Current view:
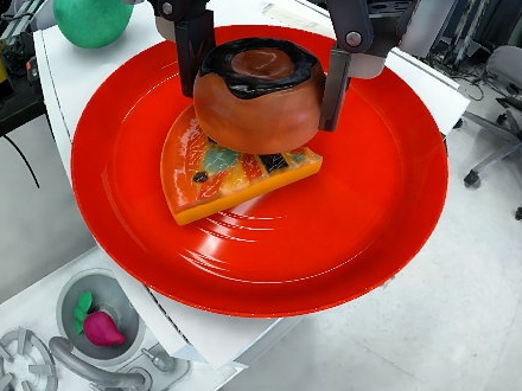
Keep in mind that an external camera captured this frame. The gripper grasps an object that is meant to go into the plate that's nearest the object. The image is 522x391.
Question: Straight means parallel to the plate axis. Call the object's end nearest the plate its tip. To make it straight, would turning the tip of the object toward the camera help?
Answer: No
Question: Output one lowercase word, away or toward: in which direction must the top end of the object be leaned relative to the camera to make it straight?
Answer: toward
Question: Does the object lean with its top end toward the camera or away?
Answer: away
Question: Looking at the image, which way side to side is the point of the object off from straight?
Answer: Right
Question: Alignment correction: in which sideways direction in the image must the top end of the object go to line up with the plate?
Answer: Right
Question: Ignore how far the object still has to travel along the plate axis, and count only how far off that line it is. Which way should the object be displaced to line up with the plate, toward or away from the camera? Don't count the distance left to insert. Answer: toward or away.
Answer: away
